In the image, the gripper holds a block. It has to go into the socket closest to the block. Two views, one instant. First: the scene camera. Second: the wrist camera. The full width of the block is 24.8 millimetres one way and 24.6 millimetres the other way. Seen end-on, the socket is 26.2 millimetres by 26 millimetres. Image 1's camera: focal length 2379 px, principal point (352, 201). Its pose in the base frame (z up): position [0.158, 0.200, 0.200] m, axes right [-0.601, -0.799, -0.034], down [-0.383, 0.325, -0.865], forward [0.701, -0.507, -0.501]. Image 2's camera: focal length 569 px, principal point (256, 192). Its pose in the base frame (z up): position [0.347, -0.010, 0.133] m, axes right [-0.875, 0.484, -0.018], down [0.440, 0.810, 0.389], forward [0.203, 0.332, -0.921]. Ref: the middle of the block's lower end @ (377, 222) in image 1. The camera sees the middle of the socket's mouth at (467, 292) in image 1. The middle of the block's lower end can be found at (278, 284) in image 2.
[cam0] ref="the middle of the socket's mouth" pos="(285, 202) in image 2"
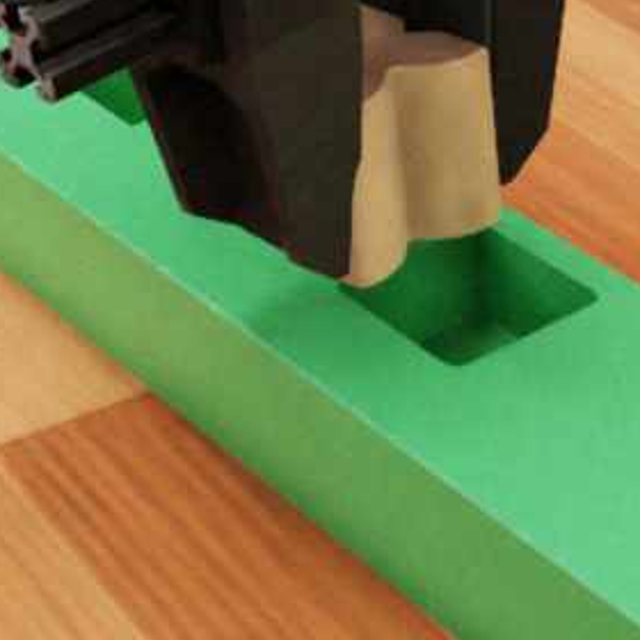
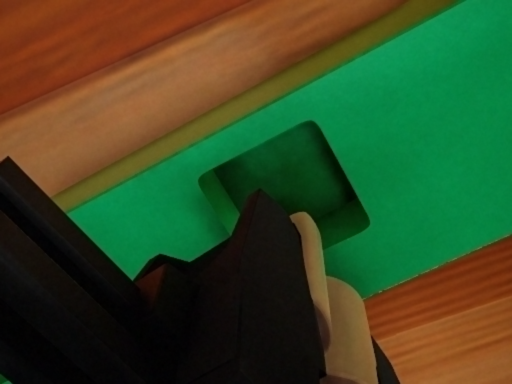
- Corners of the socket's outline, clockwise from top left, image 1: (330, 285), (480, 221), (607, 299), (454, 370)
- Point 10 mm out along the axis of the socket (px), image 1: (467, 227)
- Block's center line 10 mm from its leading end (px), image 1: (369, 155)
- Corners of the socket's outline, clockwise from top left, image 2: (193, 178), (314, 115), (373, 226), (258, 280)
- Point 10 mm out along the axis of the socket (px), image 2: (286, 225)
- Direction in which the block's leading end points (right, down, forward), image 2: [0.04, -0.45, 0.89]
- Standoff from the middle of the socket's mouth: 11.3 mm
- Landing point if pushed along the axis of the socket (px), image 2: (277, 254)
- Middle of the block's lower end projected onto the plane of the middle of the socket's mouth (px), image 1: (379, 296)
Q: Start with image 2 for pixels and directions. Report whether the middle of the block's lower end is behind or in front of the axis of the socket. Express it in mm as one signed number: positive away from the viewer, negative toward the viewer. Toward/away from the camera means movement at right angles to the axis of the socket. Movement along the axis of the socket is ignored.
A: 11.5
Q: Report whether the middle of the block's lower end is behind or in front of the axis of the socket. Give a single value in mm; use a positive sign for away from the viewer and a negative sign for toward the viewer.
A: 11.5
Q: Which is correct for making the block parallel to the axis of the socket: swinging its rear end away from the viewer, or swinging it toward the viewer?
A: Toward
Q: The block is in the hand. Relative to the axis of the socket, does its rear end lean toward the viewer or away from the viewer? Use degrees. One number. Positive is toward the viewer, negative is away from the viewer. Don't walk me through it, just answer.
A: -4.0
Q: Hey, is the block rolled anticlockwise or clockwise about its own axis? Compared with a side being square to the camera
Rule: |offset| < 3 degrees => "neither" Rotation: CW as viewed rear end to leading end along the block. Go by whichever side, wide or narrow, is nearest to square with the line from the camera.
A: Anticlockwise
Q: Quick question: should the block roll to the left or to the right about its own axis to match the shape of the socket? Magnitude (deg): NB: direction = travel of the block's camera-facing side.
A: Right, 0.6 degrees
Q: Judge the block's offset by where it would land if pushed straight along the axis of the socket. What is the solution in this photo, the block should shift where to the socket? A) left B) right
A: B
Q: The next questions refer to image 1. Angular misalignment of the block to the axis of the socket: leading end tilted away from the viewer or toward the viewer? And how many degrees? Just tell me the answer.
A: Toward, 0.5 degrees
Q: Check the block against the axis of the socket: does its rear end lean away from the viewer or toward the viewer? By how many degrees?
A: Away, 0.5 degrees
